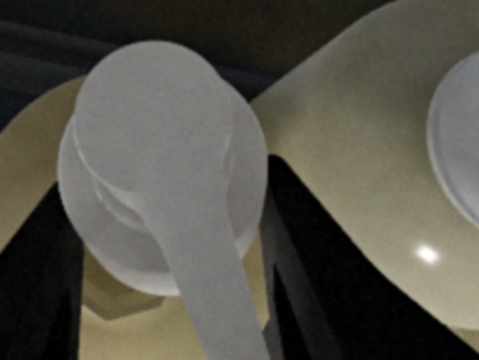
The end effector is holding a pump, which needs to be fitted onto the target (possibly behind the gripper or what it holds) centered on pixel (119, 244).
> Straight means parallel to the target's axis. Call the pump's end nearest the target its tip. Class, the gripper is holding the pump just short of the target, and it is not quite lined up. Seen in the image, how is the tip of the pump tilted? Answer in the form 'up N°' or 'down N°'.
down 13.0°

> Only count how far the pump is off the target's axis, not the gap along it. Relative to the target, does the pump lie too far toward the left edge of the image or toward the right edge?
It lies too far toward the right edge.

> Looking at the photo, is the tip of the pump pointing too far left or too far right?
It's pointing too far right.

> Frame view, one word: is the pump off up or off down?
up
